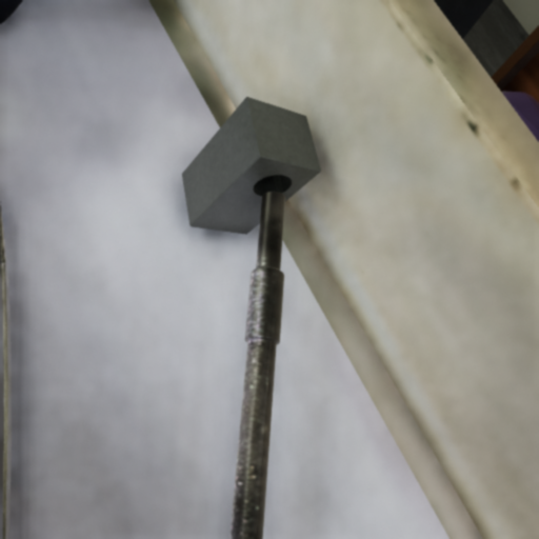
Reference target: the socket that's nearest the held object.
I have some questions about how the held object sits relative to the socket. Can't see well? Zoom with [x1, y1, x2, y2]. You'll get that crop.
[200, 140, 350, 290]
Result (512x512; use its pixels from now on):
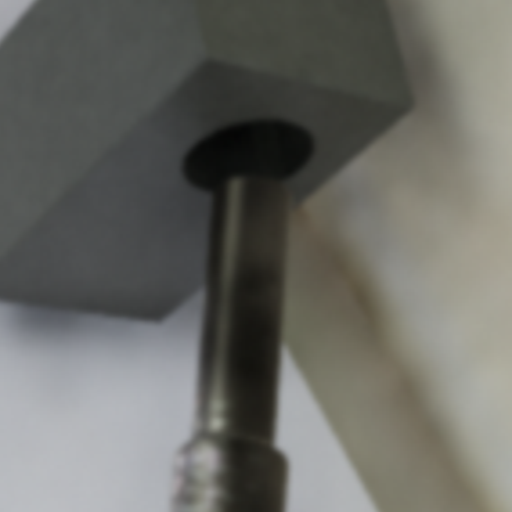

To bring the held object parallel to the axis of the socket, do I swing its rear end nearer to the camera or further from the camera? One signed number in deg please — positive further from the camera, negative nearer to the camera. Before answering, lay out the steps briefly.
If it were straight, the held object would be seen about 61° from end-on
It's seen about 59° from end-on
Its rear end leans 61 - 59 = 2° nearer to the camera, so its leading end points further from the camera
So: +2

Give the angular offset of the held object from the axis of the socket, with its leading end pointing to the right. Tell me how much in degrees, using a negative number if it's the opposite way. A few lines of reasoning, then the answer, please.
Leading end at (253, 195)
30 mm back along its center line: (231, 459)
If it were straight, that would be at (312, 456)
The difference has a component of 79.5 px to the left
At about 10.13 px/mm, that's 79.5 / 10.13 = 7.8 mm
Its rear end leans asin(7.8 / 30) = 15° that way, so its leading end points to the right
So: +15

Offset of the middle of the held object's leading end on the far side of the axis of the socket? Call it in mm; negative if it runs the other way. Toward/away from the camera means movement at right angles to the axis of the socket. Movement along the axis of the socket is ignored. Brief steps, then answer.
Leading end at (253, 195), socket at (248, 157)
Gap along the axis ≈ 3.0 mm
Pushed straight in, it lands at (247, 171)
Its miss has a component of 13.3 px further from the camera
Scale that way ≈ 4.84 px/mm
Offset = 13.3 / 4.84 = 2.7 mm
So: +2.7

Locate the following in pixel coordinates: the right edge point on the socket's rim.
(314, 142)

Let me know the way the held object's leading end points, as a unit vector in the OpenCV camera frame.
[0.07, -0.92, 0.39]
